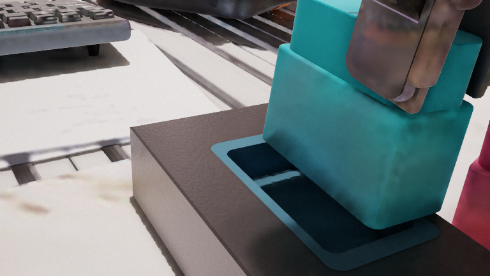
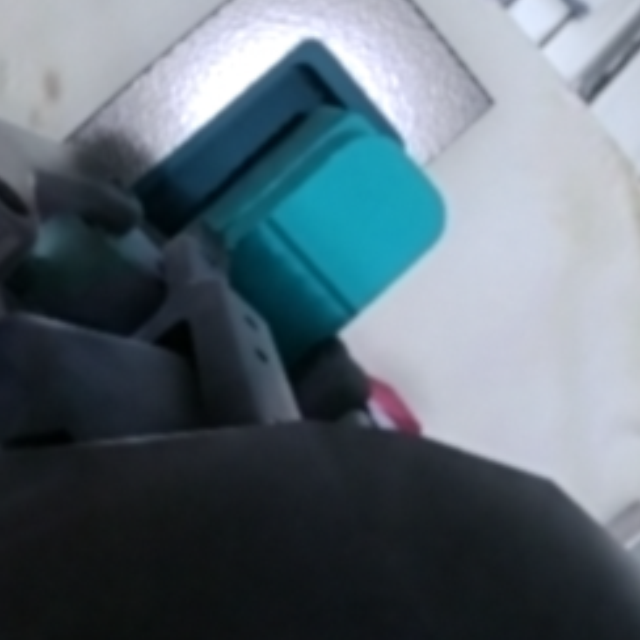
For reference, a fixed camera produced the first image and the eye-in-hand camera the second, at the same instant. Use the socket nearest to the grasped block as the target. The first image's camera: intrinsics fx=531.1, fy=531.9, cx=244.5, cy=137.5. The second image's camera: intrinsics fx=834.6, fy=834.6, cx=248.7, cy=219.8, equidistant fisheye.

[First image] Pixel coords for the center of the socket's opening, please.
x=312, y=184
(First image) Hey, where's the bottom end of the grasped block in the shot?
x=344, y=170
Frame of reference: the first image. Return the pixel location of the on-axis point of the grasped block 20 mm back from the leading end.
x=356, y=119
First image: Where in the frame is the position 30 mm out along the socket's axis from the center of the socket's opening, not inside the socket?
x=323, y=106
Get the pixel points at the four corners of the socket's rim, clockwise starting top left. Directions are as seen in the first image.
x=223, y=151, x=300, y=134, x=421, y=224, x=331, y=256
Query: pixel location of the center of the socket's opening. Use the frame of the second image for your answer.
x=253, y=185
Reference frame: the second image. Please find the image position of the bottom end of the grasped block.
x=277, y=224
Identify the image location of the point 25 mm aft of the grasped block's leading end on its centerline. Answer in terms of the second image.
x=290, y=240
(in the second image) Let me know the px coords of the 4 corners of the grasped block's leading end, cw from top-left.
x=148, y=260, x=326, y=99, x=402, y=188, x=229, y=344
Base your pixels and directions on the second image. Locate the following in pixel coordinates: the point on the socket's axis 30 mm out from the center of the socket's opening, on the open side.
x=262, y=191
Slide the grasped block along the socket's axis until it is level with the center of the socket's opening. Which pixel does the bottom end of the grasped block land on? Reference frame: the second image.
x=275, y=222
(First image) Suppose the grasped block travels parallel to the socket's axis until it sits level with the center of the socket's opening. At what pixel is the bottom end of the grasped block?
x=342, y=179
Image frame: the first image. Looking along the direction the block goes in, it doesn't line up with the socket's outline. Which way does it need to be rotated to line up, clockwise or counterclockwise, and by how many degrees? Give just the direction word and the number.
clockwise 2
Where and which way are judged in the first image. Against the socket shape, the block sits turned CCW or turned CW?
CCW
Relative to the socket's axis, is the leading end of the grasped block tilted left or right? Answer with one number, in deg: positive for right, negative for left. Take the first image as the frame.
-4
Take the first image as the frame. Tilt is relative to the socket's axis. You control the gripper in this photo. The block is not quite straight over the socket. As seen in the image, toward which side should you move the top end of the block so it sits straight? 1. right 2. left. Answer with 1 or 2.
2
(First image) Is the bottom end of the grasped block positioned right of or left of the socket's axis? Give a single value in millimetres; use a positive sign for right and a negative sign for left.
10.1
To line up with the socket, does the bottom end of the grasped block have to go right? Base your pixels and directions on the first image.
No
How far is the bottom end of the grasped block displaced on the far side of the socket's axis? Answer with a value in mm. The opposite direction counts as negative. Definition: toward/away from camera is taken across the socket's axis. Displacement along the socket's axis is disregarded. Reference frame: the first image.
6.4
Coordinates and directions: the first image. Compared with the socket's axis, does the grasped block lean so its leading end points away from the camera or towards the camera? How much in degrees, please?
1° towards
